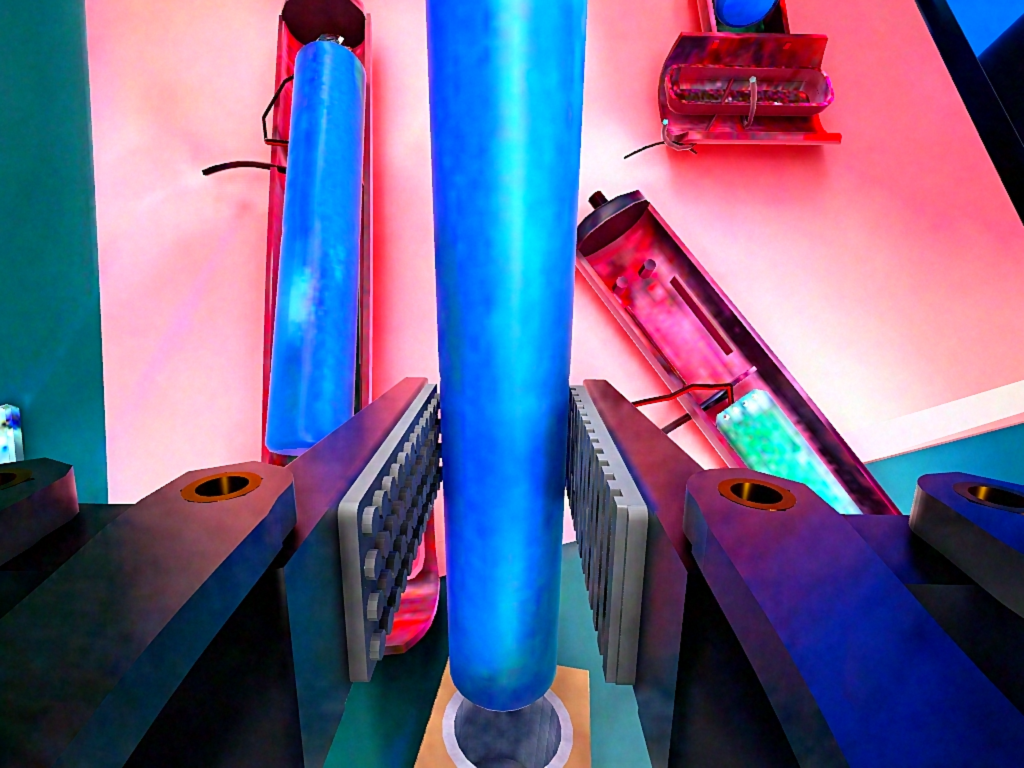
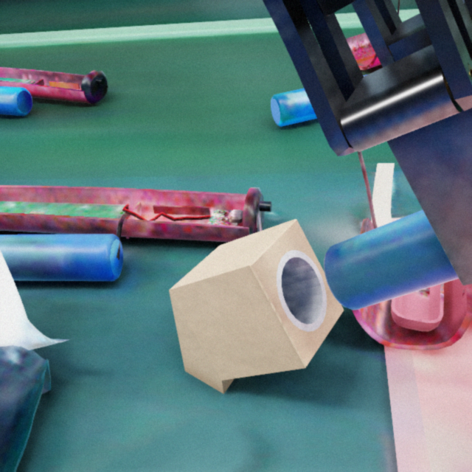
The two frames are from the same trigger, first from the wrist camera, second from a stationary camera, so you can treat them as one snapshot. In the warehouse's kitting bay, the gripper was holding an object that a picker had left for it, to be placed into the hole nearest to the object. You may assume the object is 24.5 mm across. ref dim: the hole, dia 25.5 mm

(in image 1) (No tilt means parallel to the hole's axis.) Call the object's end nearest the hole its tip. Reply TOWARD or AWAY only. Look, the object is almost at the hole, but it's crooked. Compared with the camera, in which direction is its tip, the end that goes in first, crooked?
AWAY
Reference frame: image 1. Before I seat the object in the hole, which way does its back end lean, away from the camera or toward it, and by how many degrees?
Toward the camera, by 3.0 degrees.
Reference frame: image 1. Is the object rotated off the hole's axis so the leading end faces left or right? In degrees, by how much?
4.3° right
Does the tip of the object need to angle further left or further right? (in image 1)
Further left
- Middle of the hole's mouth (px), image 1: [507, 724]
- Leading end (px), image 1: [503, 668]
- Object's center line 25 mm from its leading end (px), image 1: [503, 579]
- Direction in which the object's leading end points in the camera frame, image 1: [-0.01, 0.95, 0.31]
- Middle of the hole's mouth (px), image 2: [302, 290]
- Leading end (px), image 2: [340, 278]
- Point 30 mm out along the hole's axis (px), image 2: [372, 272]
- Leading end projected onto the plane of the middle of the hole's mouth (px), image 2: [305, 287]
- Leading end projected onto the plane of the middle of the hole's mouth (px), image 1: [497, 721]
